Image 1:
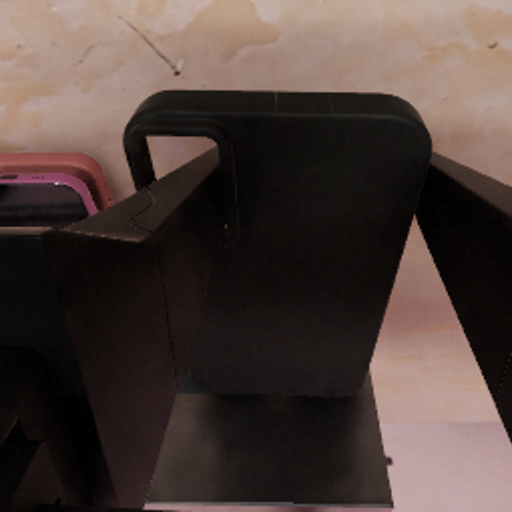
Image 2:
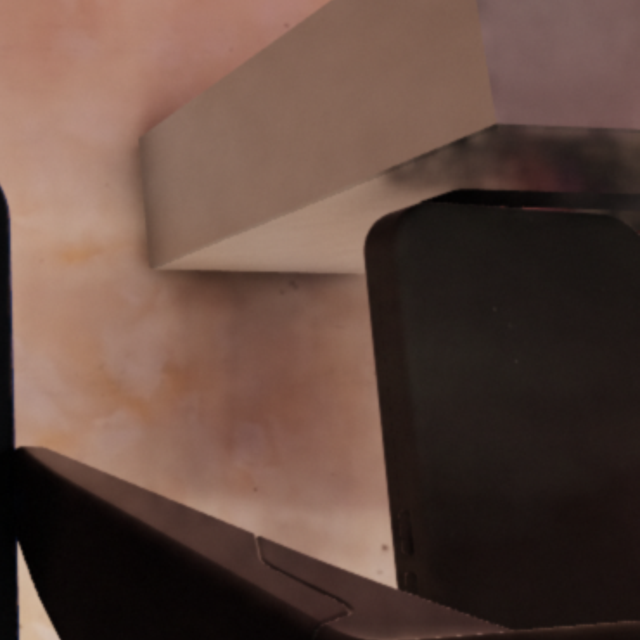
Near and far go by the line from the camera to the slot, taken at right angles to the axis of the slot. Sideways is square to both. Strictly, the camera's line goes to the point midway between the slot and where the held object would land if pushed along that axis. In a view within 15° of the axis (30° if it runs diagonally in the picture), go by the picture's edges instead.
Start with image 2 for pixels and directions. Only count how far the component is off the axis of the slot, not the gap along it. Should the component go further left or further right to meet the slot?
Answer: right
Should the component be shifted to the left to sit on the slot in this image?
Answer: No
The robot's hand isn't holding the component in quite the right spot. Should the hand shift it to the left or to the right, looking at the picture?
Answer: It should shift it to the right.
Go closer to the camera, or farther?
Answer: Farther.
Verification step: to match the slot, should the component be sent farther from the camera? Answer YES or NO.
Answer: YES
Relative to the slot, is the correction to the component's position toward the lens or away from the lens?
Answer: Away from the lens
